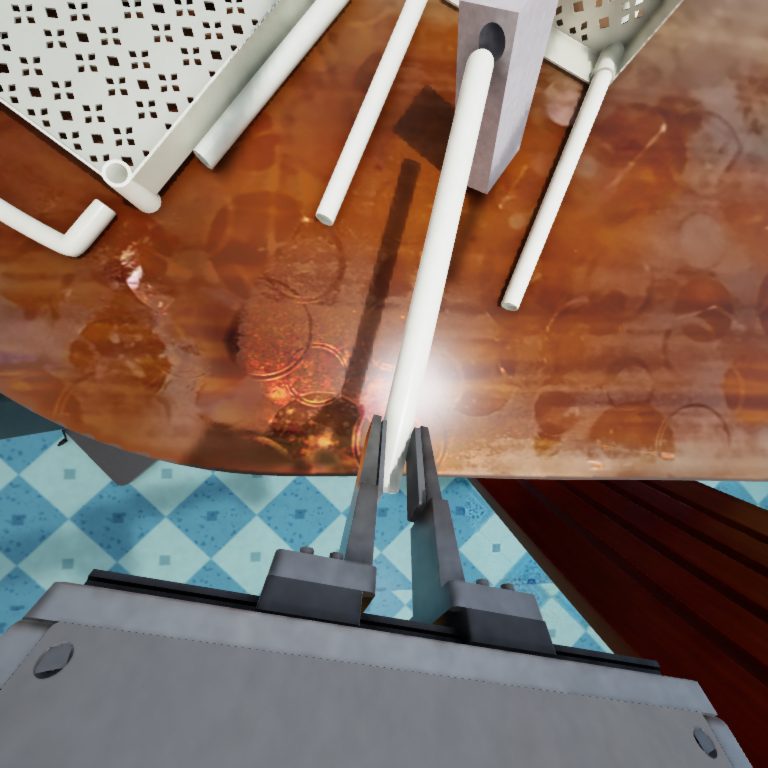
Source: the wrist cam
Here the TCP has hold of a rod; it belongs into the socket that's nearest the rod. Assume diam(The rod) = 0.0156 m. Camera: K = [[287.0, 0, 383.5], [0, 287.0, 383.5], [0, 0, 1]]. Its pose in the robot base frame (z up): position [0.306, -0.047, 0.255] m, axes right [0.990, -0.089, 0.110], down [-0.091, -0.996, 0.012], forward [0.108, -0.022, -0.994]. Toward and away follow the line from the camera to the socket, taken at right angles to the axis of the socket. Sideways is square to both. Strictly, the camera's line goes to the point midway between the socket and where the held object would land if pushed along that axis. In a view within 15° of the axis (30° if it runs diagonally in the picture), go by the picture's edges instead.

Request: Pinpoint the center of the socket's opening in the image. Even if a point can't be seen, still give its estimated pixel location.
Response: (491, 43)

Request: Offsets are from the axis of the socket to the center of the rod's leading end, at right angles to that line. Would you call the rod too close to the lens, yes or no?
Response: No

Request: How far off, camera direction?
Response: 4 mm too far from the camera.

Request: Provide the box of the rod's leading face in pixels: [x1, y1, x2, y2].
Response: [466, 48, 494, 80]

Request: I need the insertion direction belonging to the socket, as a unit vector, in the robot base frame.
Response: [0.65, 0.76, 0.00]

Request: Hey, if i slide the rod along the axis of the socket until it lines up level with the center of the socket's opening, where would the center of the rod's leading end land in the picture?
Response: (488, 53)

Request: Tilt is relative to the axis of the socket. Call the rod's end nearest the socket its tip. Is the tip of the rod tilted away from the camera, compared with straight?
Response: Yes

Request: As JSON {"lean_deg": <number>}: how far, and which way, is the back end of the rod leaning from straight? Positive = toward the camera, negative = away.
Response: {"lean_deg": 11}

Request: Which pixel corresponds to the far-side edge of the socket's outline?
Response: (482, 56)

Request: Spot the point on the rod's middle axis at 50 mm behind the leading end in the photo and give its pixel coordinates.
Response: (462, 142)

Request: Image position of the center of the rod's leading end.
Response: (479, 65)

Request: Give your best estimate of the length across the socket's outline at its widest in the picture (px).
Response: 40 px

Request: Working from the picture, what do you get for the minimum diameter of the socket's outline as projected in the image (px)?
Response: 27 px

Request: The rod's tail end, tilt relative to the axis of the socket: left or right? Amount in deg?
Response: right, 20°

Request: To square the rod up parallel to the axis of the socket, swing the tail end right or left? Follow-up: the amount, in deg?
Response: left, 20°

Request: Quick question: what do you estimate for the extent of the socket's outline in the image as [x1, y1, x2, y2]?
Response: [478, 22, 505, 62]

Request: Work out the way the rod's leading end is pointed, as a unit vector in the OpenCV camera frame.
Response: [0.23, -0.97, 0.09]

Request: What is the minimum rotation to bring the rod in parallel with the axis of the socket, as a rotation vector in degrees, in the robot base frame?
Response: [3, -3, -22]

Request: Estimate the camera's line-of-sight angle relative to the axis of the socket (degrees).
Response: 39°
